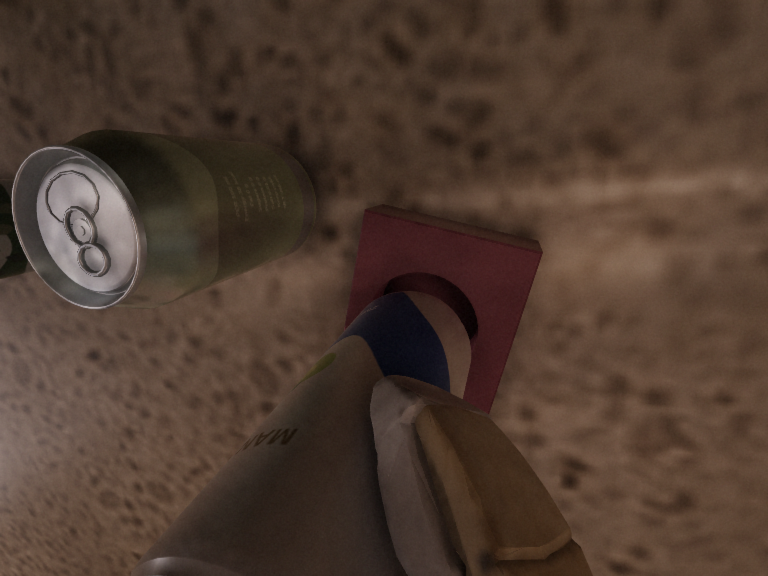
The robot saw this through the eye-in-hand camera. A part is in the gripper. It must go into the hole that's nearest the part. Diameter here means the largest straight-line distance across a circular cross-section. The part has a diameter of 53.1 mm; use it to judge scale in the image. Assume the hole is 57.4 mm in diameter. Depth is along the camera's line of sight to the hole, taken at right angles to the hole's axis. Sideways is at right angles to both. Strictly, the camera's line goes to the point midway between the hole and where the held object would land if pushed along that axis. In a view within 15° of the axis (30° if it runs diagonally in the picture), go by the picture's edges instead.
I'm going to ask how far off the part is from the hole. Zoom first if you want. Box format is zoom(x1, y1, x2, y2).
zoom(200, 156, 620, 576)
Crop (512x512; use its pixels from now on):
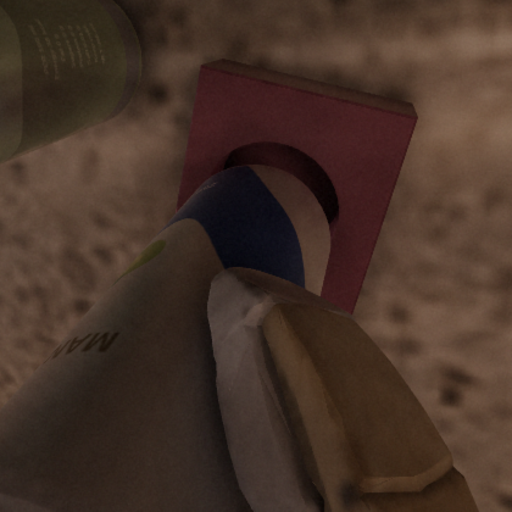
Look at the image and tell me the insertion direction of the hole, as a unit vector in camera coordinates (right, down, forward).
[0.28, -0.28, 0.92]
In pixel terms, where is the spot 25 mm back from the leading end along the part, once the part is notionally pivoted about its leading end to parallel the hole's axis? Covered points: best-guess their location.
(246, 252)
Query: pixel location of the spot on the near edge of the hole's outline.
(300, 150)
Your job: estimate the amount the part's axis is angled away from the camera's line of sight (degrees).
30.7
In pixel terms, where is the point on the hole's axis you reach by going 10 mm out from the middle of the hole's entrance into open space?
(263, 217)
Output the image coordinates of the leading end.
(262, 222)
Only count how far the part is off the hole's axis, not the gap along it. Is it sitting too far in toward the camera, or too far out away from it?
Too far in toward the camera
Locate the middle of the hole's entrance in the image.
(268, 208)
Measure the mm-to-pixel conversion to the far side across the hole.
2.2
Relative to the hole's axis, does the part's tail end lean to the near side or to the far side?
far side
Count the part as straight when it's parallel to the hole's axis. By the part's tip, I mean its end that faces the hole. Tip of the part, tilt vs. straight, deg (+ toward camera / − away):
4.4°
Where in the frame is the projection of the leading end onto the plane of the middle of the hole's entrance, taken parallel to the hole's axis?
(272, 202)
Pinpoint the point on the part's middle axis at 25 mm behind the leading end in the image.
(244, 256)
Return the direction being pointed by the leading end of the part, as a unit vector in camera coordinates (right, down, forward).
[0.30, -0.34, 0.89]
